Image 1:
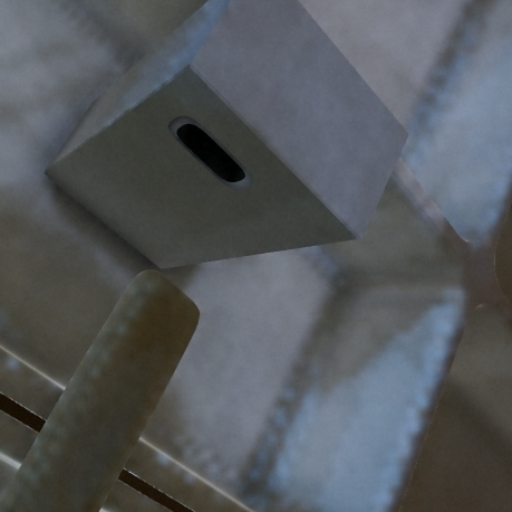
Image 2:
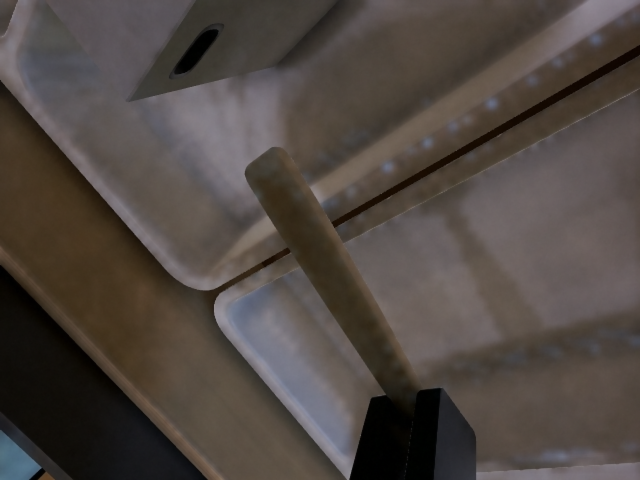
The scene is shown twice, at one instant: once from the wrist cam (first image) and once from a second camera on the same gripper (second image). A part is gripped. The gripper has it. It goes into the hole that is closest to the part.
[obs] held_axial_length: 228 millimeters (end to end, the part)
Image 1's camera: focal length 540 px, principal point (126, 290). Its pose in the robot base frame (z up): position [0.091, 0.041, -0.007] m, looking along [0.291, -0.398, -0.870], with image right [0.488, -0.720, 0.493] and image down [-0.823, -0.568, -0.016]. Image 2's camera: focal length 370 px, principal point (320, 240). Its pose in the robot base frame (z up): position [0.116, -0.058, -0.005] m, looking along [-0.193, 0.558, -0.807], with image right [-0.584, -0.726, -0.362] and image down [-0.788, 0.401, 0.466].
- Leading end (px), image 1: (174, 287)
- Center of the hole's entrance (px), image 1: (211, 154)
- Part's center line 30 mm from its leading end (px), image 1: (87, 439)
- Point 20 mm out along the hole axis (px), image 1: (165, 231)
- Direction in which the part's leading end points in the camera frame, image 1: [0.48, -0.79, 0.38]
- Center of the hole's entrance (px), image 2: (195, 52)
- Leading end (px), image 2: (260, 156)
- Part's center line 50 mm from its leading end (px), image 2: (357, 315)
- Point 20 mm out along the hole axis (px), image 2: (243, 117)
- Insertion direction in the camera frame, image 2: [-0.58, -0.79, -0.19]
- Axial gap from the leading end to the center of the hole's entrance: 31 mm
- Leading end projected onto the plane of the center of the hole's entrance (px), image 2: (179, 46)
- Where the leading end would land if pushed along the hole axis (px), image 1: (249, 153)

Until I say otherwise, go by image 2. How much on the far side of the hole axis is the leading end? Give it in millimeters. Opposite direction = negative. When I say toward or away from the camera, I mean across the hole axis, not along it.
-9

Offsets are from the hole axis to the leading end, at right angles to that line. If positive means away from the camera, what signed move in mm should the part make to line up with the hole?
+9 mm

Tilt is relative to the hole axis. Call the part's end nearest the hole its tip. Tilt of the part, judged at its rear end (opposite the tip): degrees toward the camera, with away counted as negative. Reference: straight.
2°

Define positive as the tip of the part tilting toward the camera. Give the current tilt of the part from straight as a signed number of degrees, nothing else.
-2

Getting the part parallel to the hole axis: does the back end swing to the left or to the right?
Right

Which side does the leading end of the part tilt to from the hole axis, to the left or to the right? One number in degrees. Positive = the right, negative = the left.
5

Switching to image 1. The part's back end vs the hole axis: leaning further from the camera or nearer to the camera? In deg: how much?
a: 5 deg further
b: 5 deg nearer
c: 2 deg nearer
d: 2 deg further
b

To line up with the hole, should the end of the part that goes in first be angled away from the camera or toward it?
toward
